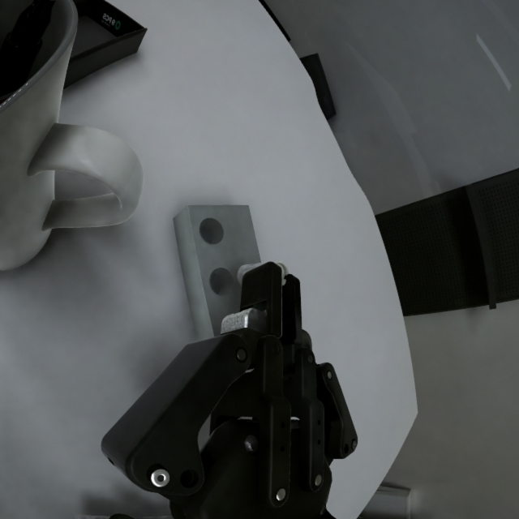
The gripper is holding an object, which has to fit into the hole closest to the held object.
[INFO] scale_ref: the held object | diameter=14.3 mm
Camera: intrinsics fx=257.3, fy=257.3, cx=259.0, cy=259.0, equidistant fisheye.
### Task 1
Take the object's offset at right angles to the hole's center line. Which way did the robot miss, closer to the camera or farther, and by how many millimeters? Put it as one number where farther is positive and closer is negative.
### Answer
+4 mm
